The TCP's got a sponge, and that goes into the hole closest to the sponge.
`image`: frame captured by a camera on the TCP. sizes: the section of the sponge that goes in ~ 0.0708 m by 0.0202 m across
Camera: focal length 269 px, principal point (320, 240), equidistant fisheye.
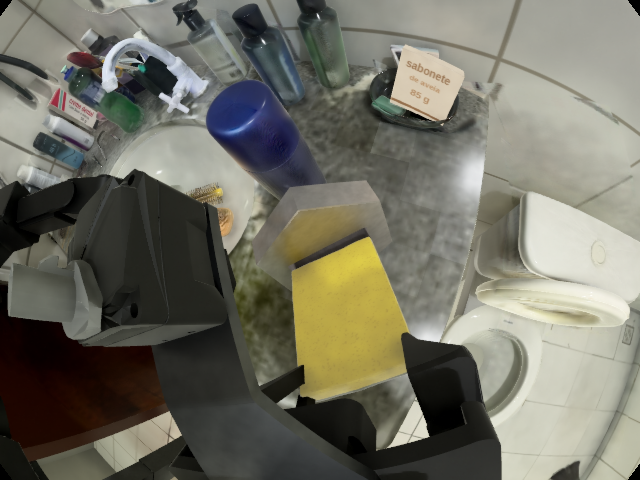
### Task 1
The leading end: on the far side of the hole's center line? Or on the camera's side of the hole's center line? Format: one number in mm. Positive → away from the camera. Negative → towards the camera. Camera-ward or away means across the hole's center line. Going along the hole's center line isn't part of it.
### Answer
+1.6
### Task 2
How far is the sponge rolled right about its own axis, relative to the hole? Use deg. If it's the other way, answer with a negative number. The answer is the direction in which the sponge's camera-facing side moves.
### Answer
-1.2
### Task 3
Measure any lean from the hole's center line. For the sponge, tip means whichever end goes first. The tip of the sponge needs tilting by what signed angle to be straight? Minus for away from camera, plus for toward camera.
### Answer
+15.8°
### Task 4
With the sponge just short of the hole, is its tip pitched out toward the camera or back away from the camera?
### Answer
Back away from the camera
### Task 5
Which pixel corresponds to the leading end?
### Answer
(333, 260)
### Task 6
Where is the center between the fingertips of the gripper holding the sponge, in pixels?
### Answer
(356, 358)
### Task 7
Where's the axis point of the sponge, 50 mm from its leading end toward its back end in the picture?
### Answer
(344, 309)
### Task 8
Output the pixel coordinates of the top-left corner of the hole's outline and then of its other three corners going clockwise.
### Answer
(287, 266), (365, 226), (371, 239), (298, 276)
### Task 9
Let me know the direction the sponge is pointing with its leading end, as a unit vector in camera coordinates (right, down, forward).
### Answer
[-0.12, -0.61, 0.79]
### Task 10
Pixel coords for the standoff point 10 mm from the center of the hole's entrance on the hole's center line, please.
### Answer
(334, 262)
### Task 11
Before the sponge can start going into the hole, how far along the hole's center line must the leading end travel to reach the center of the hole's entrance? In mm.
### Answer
7.3 mm
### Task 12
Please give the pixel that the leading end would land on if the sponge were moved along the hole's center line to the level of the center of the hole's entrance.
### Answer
(330, 253)
